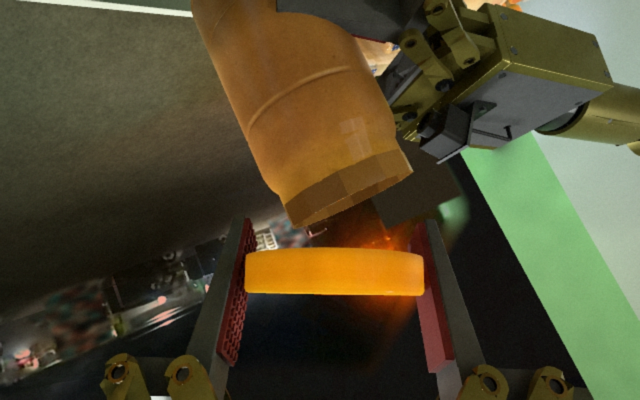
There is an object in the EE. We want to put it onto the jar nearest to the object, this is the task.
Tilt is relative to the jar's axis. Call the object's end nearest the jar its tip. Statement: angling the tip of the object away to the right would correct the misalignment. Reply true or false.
false
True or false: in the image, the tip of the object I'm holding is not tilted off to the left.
True
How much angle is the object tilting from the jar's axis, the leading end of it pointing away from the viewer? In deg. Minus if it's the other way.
+11
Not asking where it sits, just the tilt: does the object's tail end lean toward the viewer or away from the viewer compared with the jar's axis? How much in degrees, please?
toward, 11 degrees
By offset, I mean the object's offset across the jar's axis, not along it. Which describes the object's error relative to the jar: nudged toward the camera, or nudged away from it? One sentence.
It's nudged toward the camera.
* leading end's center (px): (333, 259)
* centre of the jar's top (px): (352, 201)
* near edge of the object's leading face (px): (328, 247)
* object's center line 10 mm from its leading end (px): (333, 282)
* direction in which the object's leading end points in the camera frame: [0.02, -0.96, 0.28]
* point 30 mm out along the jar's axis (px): (378, 255)
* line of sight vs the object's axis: 84 degrees
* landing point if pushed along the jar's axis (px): (313, 215)
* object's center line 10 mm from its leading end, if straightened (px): (343, 280)
